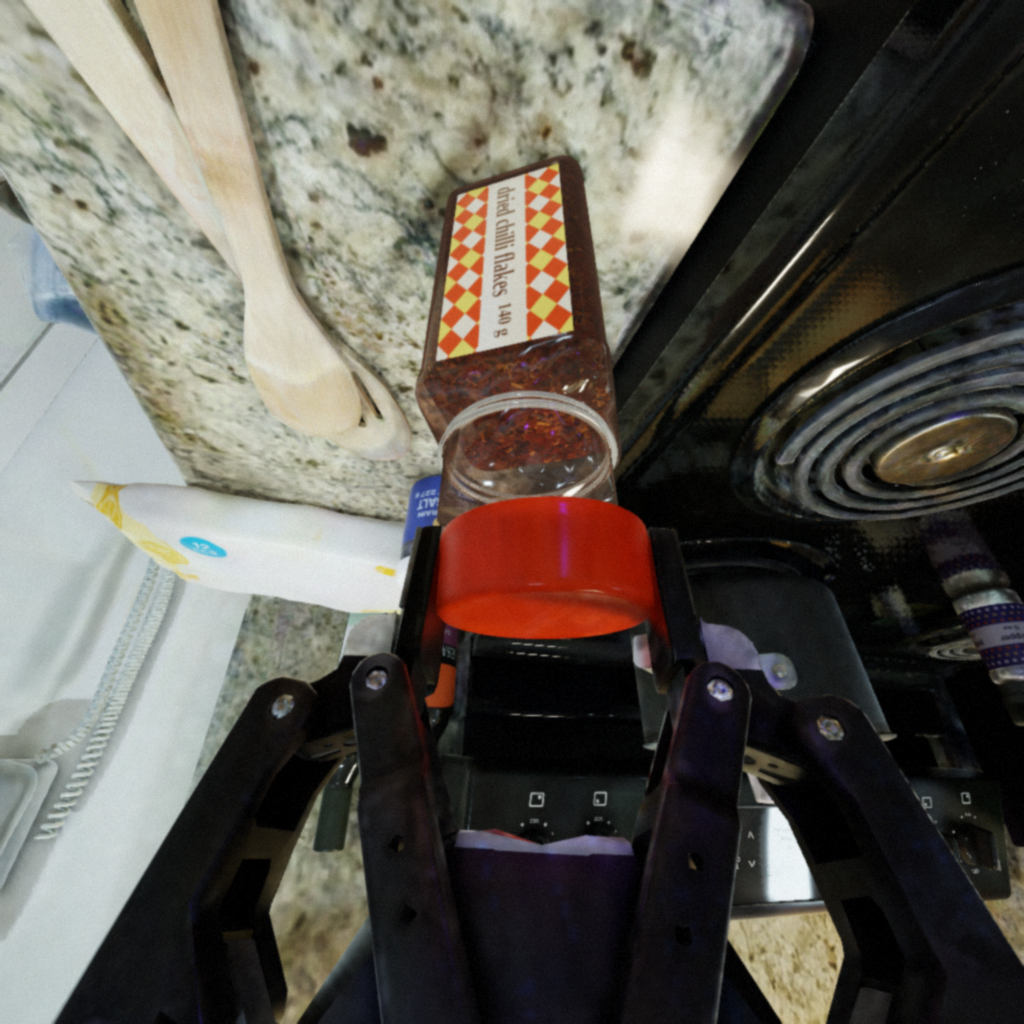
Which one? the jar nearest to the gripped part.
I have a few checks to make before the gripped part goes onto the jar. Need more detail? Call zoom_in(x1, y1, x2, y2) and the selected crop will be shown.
zoom_in(310, 310, 740, 740)
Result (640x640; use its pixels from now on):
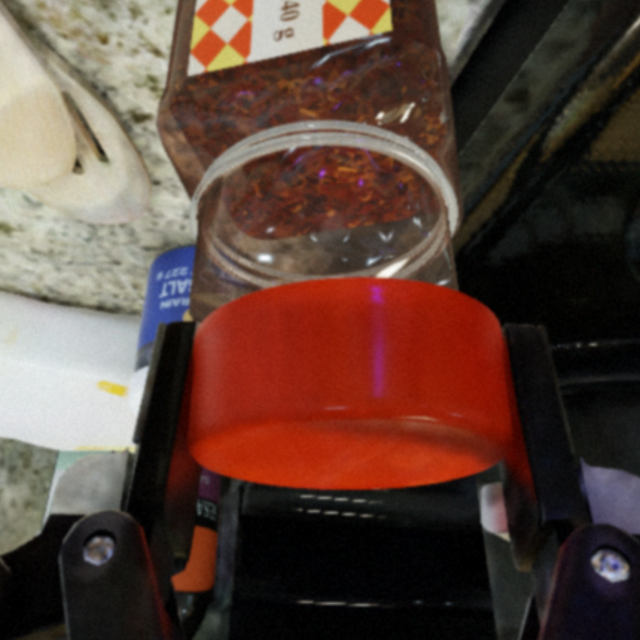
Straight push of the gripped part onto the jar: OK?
Not yet. Swing the gripped part's tail end 4° toward the viewer, pivoting on its leading end. Shift the gripped part 4 mm to the left and 2 mm toward the viewer. Then push it straight on.
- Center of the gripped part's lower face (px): (345, 344)
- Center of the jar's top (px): (323, 318)
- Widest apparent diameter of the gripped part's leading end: 305 px
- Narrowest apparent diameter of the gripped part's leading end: 118 px
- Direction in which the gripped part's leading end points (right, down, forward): [0.01, -0.90, 0.44]
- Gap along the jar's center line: 4 mm
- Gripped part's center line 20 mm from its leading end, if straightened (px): (348, 447)
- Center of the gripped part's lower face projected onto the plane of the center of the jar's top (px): (344, 323)
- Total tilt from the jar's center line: 4°
